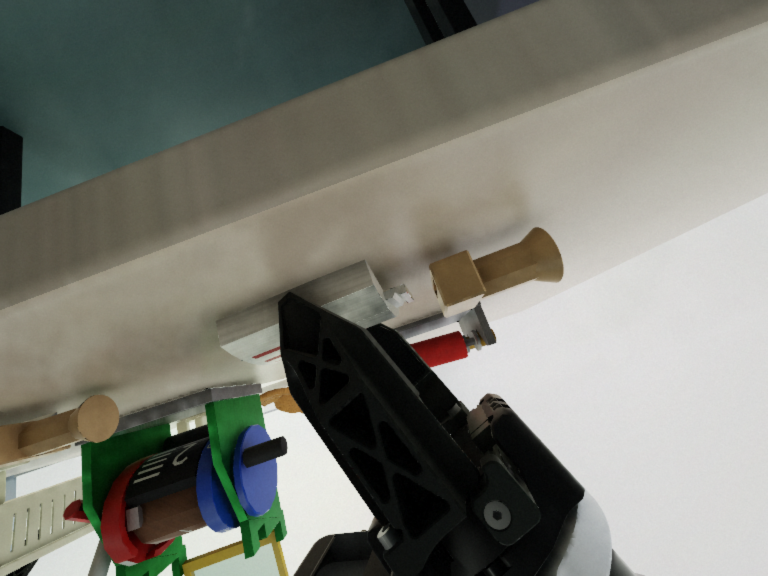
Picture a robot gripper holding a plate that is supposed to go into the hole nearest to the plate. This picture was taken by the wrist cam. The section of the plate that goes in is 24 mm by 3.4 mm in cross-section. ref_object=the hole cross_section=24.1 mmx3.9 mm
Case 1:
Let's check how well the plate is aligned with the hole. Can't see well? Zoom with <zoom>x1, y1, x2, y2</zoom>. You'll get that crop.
<zoom>170, 120, 490, 440</zoom>
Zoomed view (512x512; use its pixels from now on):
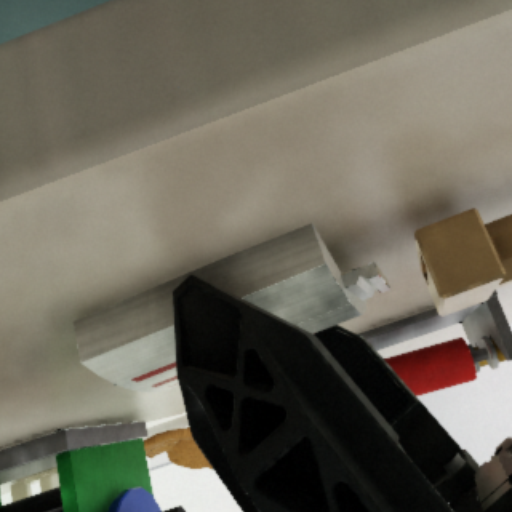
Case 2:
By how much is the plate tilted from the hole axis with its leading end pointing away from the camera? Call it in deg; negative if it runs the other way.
-1
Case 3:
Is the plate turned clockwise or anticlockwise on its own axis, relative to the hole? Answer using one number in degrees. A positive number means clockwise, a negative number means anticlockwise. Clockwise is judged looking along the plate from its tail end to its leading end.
1
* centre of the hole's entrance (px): [424, 270]
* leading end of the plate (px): [383, 276]
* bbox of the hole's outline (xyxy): [420, 251, 428, 285]
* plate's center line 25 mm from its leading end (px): [294, 311]
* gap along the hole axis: 10.2 mm
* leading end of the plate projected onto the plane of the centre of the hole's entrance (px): [421, 262]
